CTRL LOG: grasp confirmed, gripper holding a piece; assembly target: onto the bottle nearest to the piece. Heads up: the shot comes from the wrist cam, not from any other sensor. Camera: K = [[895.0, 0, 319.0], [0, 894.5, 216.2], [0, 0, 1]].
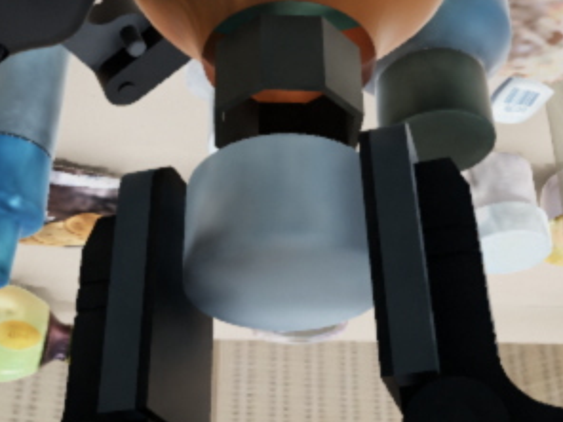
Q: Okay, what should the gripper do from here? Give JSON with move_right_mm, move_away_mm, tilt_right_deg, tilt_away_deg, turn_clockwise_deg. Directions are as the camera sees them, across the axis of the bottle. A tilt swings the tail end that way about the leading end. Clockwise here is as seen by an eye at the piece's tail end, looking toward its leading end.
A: {"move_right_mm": 0.5, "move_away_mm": -2.3, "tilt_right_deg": 0, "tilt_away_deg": 0, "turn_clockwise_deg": 0}
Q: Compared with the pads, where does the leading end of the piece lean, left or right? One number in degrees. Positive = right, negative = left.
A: 0
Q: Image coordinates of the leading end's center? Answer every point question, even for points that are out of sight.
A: (285, 189)
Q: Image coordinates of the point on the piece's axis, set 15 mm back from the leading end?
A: (287, 277)
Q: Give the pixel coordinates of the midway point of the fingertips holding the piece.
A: (281, 216)
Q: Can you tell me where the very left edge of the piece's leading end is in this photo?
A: (187, 191)
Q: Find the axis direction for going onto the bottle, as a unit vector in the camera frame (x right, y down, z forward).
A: [-0.04, -0.86, 0.51]
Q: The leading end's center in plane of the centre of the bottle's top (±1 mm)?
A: No
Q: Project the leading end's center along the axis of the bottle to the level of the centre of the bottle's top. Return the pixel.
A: (284, 140)
